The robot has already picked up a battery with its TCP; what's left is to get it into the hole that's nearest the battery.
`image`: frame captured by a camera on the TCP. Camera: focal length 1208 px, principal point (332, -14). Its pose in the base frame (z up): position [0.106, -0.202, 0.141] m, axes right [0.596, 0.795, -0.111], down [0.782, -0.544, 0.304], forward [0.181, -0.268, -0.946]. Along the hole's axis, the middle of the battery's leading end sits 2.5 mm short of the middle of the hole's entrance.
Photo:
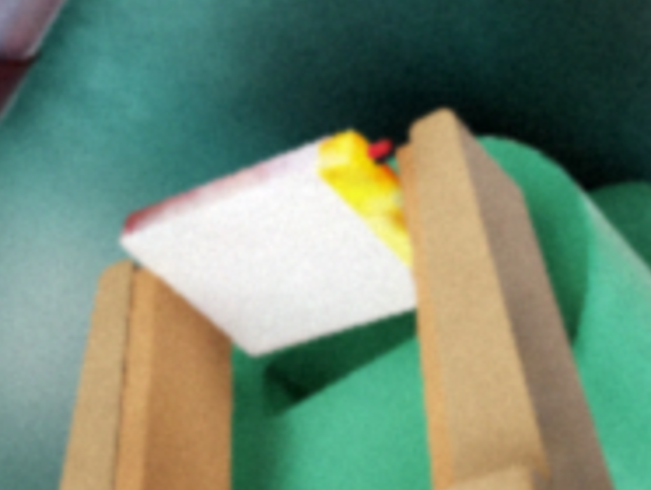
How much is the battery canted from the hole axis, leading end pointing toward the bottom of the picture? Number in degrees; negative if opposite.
3

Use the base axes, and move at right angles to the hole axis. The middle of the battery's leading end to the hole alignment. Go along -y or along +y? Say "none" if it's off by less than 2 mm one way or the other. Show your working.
Move toward the bottom of the picture ≈ -0.3 mm, along [0.13, -0.88, 0.46]
Move to the far side ≈ -0.1 mm, along [-0.24, -0.48, -0.84]
y: -0.3 × -0.88 + -0.1 × -0.48 = 0.3 mm
Answer: none

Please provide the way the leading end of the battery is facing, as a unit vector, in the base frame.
[0.96, -0.06, -0.27]

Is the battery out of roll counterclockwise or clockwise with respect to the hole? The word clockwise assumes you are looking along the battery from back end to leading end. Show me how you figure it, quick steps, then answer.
Across its leading end, its midline runs from (254, 347) to (482, 278)
Matched to the hole, that would run from (251, 373) to (480, 253)
So it's rolled about 14° clockwise
Answer: clockwise

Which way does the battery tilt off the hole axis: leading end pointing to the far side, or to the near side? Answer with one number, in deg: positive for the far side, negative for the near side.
1

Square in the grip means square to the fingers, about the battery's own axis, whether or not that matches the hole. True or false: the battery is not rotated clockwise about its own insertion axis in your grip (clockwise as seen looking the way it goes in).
False

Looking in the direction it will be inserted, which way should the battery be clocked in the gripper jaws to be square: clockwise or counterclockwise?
Counterclockwise

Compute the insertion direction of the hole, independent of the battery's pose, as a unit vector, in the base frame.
[0.96, 0.00, -0.27]

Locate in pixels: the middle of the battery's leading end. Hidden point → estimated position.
(362, 314)

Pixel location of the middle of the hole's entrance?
(379, 326)

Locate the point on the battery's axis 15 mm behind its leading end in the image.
(276, 221)

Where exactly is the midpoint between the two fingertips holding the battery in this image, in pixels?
(304, 235)

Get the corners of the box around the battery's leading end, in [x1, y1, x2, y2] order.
[250, 261, 483, 364]

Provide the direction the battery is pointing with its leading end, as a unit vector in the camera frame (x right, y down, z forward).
[0.55, 0.71, 0.44]

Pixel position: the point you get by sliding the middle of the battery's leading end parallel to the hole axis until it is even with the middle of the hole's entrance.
(377, 328)
